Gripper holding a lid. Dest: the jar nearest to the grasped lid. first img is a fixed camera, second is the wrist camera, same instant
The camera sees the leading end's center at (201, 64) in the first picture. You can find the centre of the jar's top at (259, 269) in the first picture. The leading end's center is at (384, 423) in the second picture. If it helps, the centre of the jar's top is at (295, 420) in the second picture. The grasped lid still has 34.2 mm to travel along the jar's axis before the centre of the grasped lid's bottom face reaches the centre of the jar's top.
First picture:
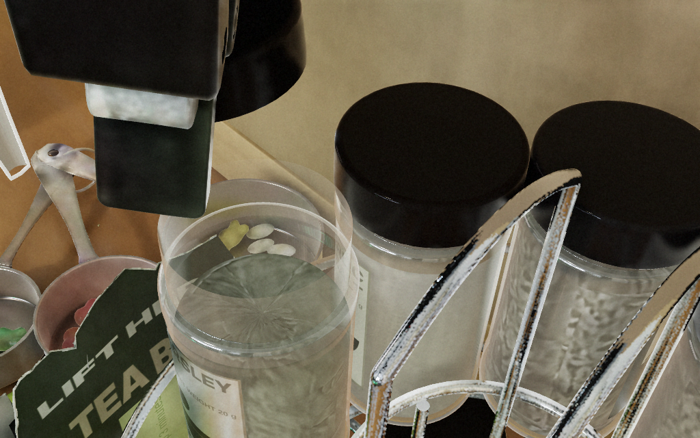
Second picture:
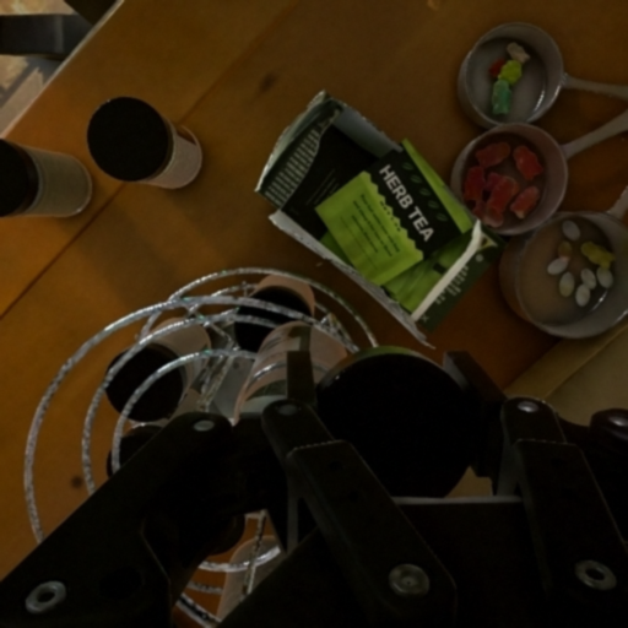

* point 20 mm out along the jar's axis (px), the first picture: (254, 203)
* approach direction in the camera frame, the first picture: [-0.03, 0.70, 0.71]
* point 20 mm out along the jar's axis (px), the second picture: (293, 444)
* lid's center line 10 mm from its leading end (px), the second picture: (390, 434)
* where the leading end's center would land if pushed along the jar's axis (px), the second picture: (373, 386)
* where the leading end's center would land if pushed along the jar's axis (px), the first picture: (214, 183)

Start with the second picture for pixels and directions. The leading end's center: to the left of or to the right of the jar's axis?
right

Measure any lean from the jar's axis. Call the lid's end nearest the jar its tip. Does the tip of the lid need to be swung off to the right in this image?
Yes.

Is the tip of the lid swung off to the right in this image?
No.

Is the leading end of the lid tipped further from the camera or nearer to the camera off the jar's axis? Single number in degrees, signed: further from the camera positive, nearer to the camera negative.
4.4

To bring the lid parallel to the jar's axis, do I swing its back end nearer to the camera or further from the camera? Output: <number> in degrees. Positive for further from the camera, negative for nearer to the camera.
4.4

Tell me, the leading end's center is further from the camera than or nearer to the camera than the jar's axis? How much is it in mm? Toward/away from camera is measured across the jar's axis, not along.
nearer, 10.8 mm

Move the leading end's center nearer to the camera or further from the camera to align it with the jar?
further

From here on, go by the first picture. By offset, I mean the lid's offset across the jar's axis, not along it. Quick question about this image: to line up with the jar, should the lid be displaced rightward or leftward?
It should be displaced rightward.

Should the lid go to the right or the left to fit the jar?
It should go to the right.

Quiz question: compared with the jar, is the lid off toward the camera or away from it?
Away from it

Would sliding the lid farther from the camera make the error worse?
Yes
